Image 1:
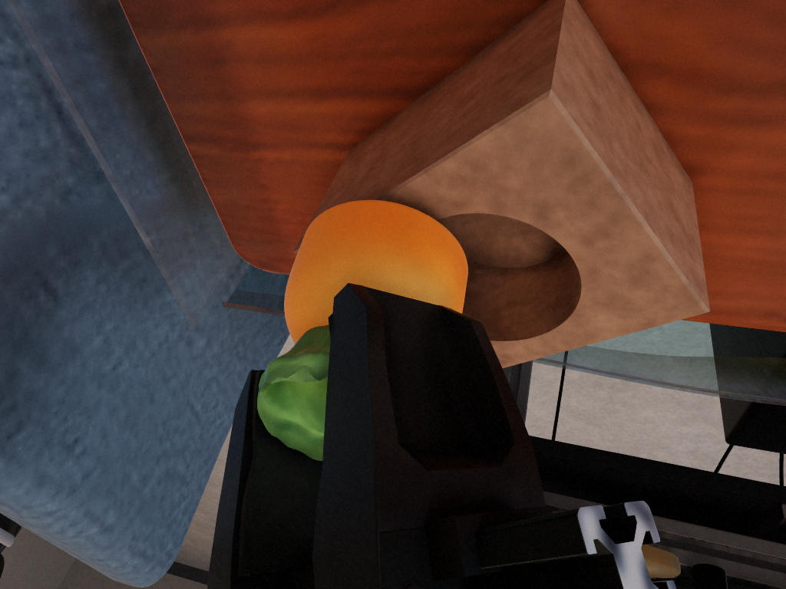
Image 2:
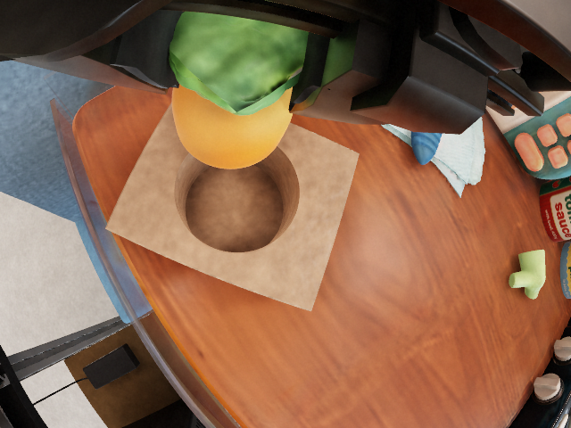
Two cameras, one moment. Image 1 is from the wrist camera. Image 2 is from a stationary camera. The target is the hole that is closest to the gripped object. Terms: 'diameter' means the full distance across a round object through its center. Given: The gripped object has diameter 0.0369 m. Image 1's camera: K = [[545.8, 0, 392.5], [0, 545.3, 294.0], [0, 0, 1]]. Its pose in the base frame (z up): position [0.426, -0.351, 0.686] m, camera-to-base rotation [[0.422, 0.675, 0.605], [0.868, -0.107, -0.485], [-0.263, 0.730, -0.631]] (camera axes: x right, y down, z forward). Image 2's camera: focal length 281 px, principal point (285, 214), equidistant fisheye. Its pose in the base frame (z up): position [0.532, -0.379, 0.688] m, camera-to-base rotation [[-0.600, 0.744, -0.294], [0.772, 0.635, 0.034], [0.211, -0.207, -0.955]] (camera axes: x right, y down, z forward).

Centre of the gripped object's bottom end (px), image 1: (385, 260)
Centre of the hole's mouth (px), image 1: (485, 284)
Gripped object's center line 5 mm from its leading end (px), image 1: (381, 277)
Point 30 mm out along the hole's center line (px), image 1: (461, 394)
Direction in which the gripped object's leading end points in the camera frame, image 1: [0.18, -0.75, 0.64]
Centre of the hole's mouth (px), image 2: (237, 188)
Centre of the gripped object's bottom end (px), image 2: (230, 118)
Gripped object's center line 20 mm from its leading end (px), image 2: (235, 86)
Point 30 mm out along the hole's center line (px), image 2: (244, 149)
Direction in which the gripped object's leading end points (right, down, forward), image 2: [-0.24, 0.12, 0.96]
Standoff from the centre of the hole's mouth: 5 mm
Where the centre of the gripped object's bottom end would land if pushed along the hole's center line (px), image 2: (230, 125)
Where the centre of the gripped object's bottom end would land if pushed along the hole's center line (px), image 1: (391, 245)

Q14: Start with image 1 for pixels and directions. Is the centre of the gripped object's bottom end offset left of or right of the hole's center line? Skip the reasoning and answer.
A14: Left

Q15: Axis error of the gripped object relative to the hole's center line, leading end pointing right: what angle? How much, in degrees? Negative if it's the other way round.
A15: -5

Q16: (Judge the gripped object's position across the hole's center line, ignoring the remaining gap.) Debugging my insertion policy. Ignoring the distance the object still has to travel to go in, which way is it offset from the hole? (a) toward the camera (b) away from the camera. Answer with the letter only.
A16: a

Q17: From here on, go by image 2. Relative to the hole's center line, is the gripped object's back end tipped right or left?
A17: Right

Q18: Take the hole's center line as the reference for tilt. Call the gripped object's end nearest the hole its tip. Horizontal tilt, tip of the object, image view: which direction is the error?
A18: Left
